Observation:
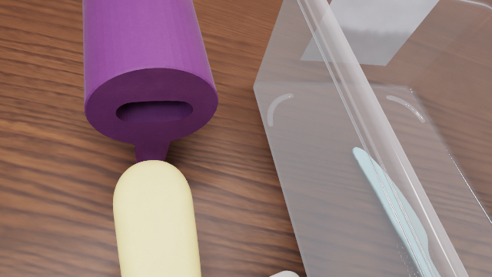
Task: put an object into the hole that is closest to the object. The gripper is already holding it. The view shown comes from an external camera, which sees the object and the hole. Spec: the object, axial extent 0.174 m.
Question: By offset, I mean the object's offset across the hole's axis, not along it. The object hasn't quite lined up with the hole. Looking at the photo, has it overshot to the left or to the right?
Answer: It has overshot to the left.
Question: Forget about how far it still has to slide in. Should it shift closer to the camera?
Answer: No
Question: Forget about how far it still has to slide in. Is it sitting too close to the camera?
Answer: Yes
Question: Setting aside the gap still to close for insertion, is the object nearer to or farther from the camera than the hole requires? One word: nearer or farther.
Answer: nearer
